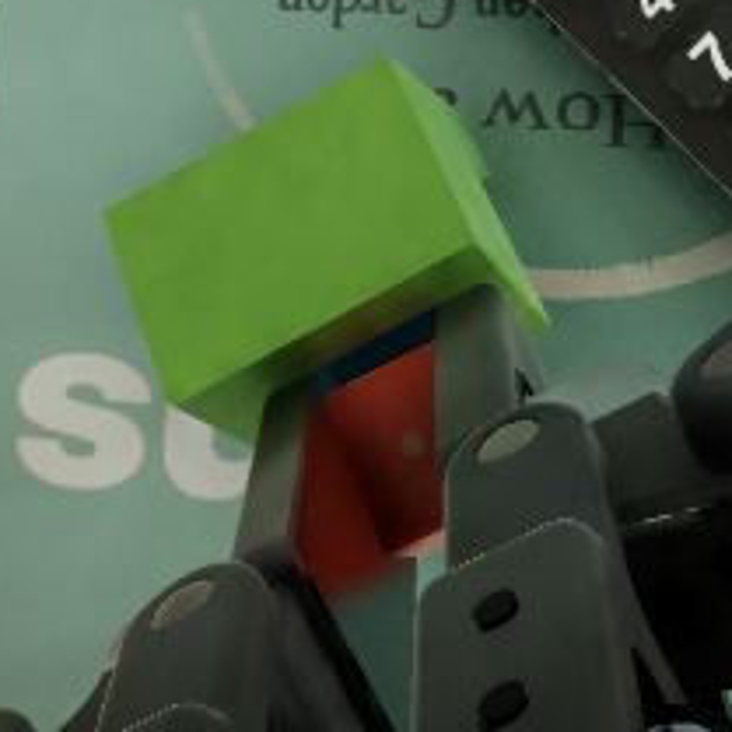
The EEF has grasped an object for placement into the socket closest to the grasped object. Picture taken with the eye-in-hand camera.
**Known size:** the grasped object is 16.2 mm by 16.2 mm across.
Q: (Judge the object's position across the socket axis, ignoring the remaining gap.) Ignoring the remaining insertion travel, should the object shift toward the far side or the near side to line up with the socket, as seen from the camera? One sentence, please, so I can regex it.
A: It should shift toward the far side.
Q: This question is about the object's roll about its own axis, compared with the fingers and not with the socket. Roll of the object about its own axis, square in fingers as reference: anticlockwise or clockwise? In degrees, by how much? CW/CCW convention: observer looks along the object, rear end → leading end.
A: 0°
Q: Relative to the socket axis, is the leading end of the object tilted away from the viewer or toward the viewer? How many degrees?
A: Toward, 8°
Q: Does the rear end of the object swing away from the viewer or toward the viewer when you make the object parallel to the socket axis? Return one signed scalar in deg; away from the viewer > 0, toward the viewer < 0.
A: -8
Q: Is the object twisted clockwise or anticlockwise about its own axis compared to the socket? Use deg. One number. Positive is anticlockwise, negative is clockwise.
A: 0
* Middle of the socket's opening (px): (391, 363)
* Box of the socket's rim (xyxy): [286, 300, 488, 421]
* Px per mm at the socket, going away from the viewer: 3.1
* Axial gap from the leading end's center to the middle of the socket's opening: 4 mm
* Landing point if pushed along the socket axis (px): (384, 339)
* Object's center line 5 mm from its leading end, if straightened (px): (418, 418)
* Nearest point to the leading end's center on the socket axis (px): (405, 396)
